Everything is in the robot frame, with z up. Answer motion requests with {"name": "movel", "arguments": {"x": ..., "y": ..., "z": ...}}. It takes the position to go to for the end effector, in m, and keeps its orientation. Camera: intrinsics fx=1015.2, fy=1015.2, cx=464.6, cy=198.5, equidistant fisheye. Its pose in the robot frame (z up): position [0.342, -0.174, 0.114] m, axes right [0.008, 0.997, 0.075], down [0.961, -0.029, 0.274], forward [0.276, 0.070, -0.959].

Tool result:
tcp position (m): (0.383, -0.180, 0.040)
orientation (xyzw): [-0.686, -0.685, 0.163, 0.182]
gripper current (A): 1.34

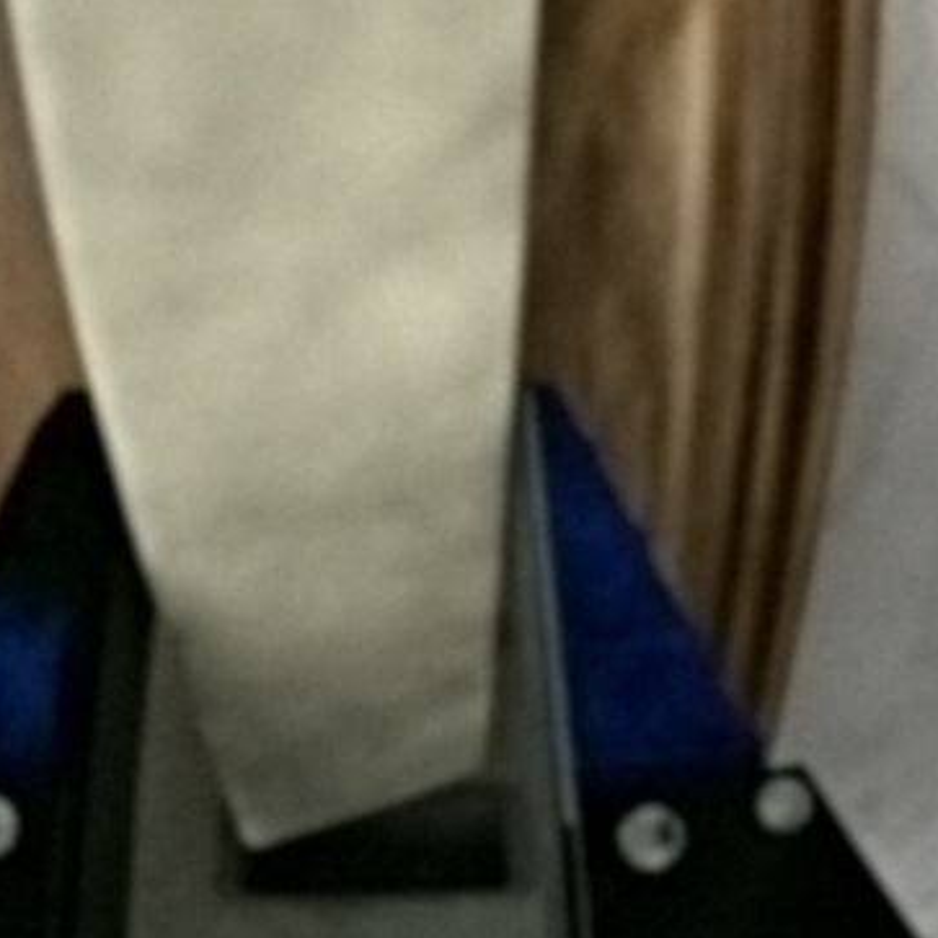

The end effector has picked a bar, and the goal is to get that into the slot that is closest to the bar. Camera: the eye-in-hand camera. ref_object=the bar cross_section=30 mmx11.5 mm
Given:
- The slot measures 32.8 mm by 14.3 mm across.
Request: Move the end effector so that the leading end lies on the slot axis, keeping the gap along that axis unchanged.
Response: {"name": "movel", "arguments": {"x": 0.384, "y": -0.178, "z": 0.046}}
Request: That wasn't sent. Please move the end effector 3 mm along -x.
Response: {"name": "movel", "arguments": {"x": 0.380, "y": -0.180, "z": 0.040}}
